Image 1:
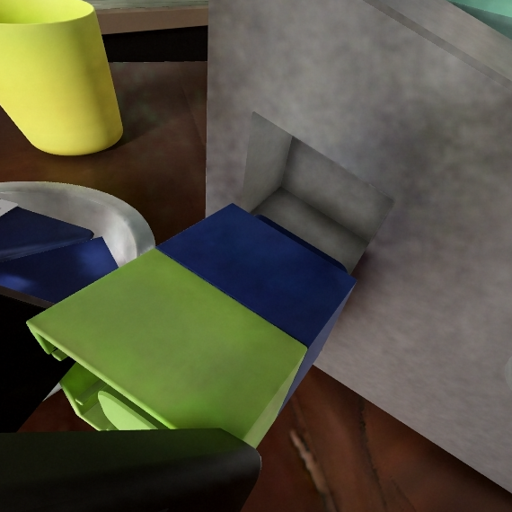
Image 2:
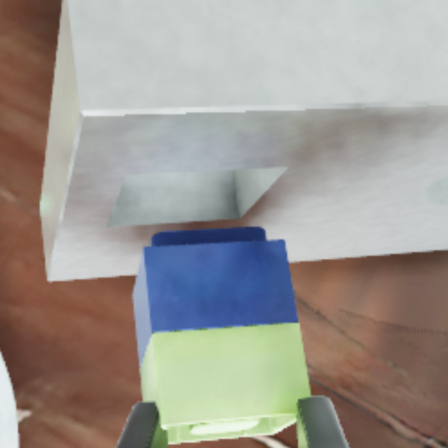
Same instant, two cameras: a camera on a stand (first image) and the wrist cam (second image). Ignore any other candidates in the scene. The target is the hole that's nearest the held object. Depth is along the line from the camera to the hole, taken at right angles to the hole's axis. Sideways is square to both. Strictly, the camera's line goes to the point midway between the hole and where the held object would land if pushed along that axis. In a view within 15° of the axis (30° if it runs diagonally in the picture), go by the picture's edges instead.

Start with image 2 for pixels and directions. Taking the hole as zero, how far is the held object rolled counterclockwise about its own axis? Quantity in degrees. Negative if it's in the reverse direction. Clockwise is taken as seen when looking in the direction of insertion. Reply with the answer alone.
4
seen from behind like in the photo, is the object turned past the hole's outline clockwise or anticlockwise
anticlockwise
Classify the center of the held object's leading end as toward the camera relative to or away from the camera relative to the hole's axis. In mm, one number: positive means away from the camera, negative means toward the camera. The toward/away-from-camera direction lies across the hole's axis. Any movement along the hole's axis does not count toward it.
14.2
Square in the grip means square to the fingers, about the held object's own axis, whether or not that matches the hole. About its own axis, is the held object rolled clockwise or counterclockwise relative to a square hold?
clockwise
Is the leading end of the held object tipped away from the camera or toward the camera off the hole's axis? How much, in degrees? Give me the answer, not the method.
away, 7°
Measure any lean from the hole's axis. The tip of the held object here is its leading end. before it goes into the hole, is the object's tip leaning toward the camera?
no
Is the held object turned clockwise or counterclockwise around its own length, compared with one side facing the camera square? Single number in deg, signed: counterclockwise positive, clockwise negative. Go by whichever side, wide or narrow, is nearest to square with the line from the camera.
-12
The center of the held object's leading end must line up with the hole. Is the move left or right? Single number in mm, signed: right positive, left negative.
-0.8
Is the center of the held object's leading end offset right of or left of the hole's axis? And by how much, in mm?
right, 0.8 mm
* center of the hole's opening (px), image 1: (304, 212)
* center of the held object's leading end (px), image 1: (290, 276)
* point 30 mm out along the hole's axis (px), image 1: (216, 301)
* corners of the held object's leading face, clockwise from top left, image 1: (254, 208), (352, 268), (321, 333), (241, 282)
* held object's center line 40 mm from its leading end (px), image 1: (149, 417)
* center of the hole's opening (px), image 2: (190, 199)
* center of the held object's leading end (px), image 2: (201, 250)
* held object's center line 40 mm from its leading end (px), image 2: (222, 417)
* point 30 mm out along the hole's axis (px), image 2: (209, 331)
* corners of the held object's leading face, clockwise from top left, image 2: (151, 231), (268, 225), (243, 267), (141, 273)
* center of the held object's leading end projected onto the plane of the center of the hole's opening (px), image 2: (196, 216)
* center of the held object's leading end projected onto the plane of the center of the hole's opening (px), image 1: (308, 255)
